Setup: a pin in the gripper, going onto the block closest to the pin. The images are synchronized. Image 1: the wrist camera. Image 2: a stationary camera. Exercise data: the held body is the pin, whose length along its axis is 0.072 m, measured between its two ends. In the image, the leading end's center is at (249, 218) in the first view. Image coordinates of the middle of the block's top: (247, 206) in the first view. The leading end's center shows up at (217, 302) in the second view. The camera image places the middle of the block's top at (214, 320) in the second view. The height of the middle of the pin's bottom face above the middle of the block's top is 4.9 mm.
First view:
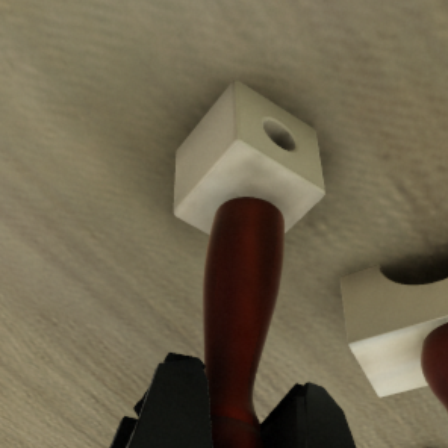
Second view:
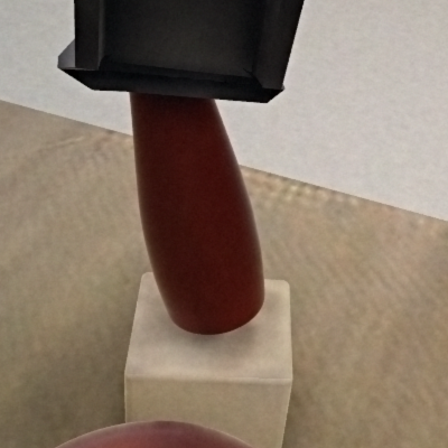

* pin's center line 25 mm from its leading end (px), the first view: (239, 299)
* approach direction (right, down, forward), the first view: [0.08, -0.71, 0.70]
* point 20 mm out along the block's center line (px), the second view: (220, 236)
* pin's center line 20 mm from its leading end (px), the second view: (198, 217)
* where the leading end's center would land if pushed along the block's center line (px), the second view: (215, 322)
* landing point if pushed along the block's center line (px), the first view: (249, 206)
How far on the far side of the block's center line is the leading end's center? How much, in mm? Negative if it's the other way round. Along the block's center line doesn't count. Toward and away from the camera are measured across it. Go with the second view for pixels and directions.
-0.4
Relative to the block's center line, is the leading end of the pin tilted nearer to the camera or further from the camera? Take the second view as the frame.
further
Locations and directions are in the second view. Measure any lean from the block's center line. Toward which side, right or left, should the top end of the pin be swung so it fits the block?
right
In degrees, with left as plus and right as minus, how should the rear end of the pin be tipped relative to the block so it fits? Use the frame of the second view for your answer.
-12°
